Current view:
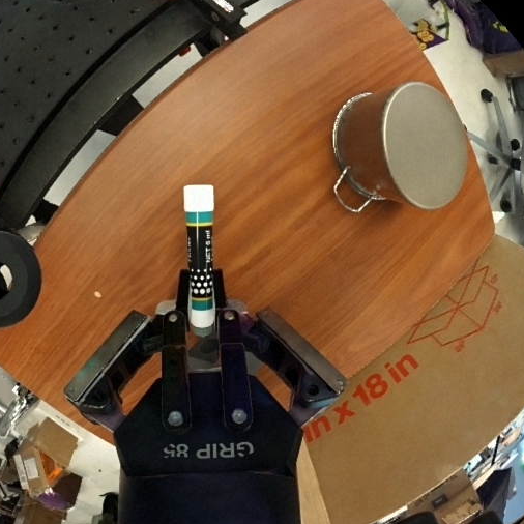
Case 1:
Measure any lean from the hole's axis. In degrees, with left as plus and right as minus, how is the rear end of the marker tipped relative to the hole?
-21°
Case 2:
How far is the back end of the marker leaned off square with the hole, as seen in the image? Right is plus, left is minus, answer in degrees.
21°
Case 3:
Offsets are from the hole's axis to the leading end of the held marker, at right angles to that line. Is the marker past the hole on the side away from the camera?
No
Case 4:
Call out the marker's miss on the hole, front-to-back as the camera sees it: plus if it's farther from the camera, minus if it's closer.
-12.0 mm
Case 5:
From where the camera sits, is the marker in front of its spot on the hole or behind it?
in front
